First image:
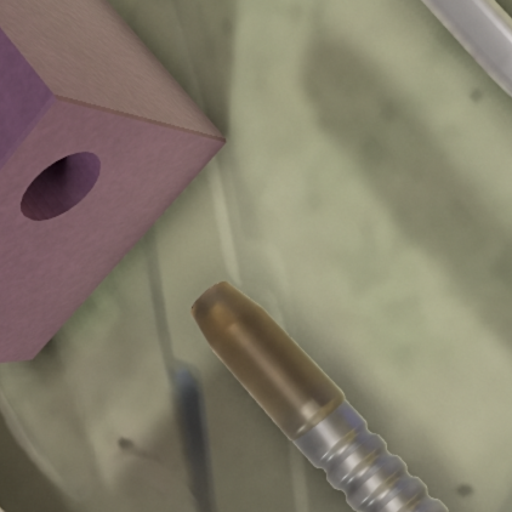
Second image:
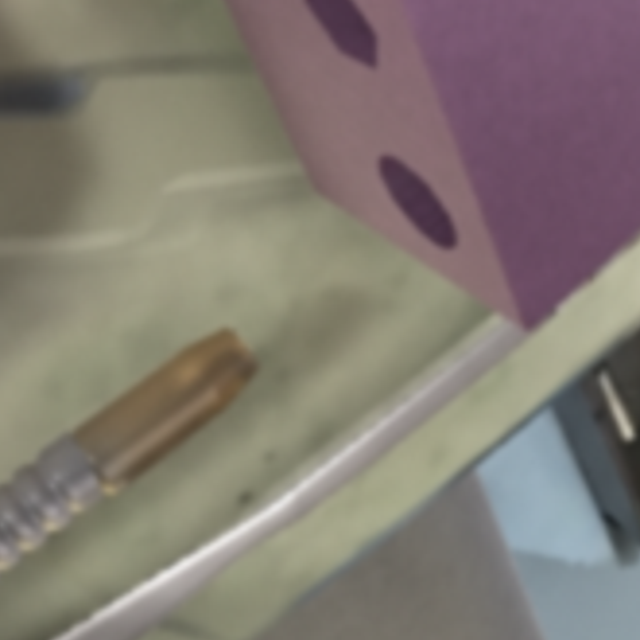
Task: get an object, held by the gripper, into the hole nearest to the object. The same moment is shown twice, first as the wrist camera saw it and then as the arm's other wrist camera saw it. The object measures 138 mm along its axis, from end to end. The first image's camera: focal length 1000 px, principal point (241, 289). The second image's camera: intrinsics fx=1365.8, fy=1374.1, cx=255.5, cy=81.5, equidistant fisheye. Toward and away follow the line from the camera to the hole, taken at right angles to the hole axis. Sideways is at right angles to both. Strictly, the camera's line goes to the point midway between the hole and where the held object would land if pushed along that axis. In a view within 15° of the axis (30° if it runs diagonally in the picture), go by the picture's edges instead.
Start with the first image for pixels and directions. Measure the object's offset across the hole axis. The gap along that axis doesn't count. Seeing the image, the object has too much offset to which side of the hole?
The right

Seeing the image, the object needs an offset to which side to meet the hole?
The left
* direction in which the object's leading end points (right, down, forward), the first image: [-0.65, -0.71, 0.27]
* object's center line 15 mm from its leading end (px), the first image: (290, 387)
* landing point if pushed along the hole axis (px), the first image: (103, 165)
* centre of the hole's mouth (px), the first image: (61, 187)
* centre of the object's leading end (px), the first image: (207, 296)
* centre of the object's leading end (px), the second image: (245, 346)

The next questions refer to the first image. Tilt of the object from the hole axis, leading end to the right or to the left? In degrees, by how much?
4° left

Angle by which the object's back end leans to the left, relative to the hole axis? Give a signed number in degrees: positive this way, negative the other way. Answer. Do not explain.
-4
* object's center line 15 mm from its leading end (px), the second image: (131, 435)

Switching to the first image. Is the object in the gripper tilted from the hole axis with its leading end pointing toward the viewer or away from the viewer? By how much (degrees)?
1° toward
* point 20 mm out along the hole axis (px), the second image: (268, 322)

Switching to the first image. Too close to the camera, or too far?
Too far.
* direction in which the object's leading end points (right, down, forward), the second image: [0.78, -0.59, 0.22]
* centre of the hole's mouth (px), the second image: (417, 202)
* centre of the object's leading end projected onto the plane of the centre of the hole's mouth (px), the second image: (405, 216)
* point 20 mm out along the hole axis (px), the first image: (154, 307)

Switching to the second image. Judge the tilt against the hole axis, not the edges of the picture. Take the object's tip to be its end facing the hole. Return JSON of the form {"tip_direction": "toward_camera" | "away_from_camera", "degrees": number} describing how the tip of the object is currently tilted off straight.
{"tip_direction": "toward_camera", "degrees": 4}

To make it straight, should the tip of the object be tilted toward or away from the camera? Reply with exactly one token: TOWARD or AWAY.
AWAY
